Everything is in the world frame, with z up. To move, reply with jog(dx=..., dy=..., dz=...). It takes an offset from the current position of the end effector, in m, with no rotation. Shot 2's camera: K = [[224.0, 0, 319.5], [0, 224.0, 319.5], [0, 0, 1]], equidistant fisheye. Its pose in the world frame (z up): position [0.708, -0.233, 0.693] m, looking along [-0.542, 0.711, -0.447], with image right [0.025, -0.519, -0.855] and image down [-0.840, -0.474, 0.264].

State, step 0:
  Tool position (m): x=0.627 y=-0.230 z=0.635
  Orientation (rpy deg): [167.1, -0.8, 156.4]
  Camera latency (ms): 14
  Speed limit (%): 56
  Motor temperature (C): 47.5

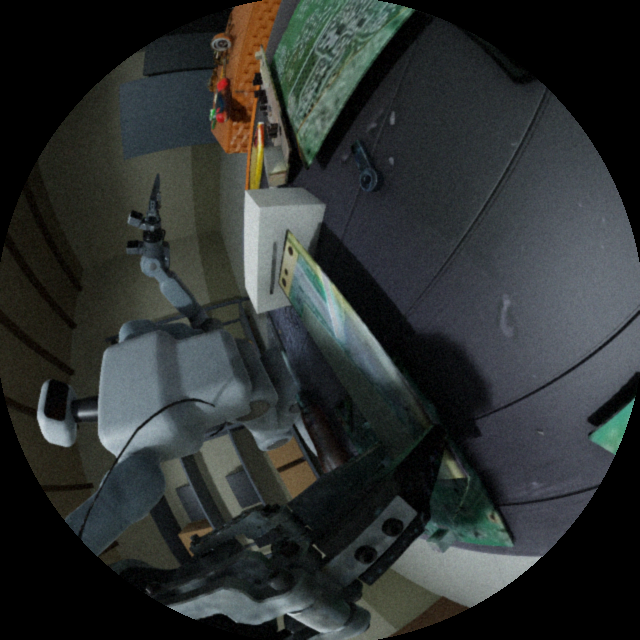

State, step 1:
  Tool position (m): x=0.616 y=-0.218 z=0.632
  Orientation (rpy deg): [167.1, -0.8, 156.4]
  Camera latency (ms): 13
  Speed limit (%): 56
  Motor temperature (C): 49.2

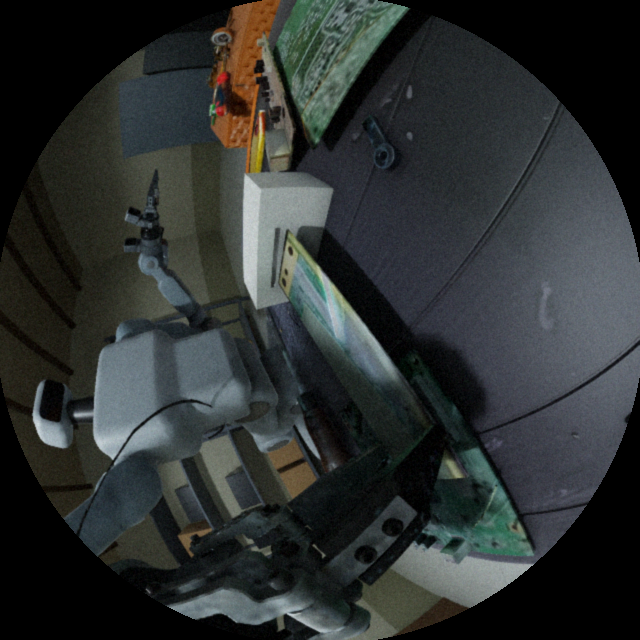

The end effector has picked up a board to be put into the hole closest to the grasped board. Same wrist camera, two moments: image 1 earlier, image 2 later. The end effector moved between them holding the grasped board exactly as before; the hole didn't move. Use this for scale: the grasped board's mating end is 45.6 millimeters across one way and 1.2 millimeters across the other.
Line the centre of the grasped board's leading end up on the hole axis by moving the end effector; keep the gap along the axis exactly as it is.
jog(dx=-0.002, dy=0.001, dz=0.004)
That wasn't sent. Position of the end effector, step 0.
x=0.627 y=-0.230 z=0.635
